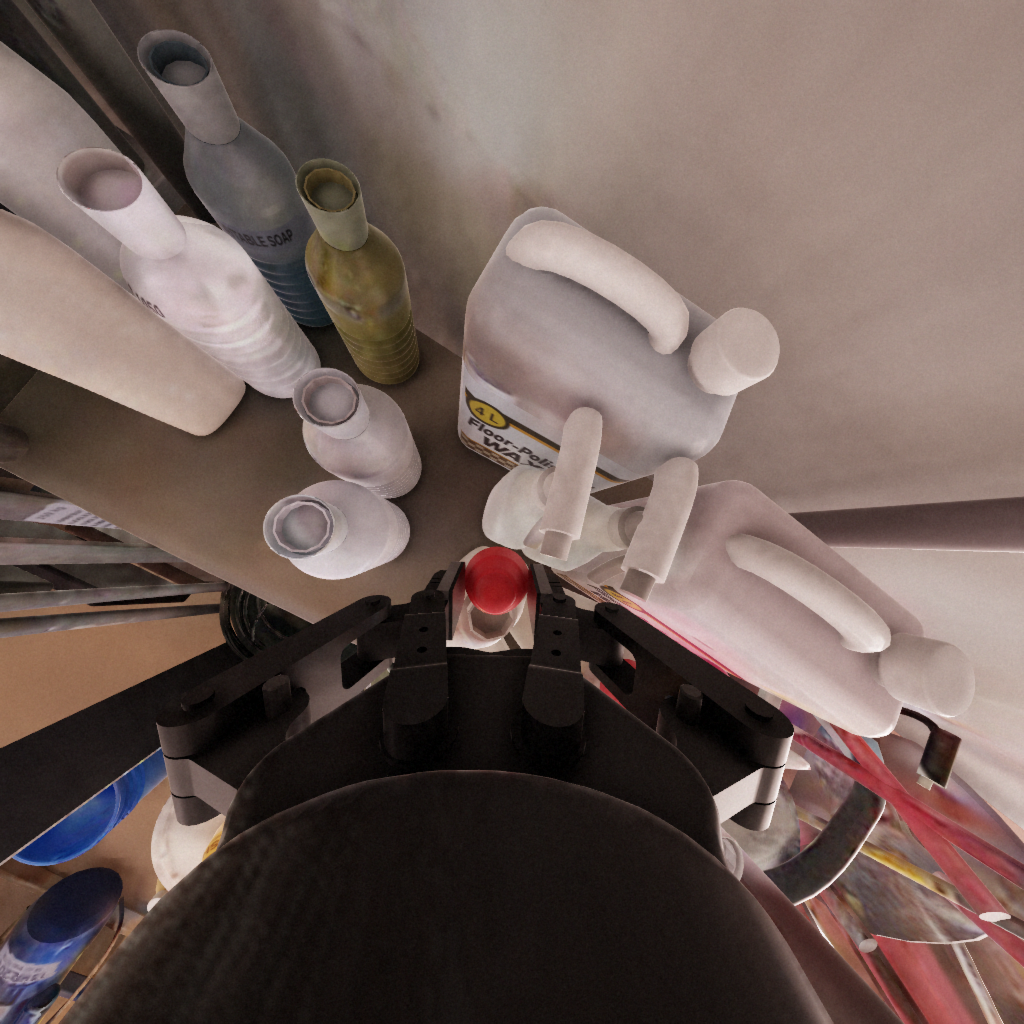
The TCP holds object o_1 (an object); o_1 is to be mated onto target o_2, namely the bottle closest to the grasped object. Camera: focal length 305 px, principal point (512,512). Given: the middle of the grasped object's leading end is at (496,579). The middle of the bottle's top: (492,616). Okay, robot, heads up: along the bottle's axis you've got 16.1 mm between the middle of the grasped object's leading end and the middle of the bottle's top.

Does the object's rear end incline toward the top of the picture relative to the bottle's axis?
no

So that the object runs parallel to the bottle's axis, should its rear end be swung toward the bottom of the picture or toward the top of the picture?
up

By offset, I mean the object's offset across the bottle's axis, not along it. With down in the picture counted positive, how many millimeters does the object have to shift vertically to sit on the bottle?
24 mm

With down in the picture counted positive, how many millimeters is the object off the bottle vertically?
-24 mm

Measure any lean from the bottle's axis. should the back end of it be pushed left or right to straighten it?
right
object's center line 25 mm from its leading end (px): (495,589)
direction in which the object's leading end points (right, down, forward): [-0.02, 0.02, 1.00]
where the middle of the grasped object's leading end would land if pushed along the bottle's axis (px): (492,575)
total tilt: 11°
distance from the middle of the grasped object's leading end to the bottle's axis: 24 mm
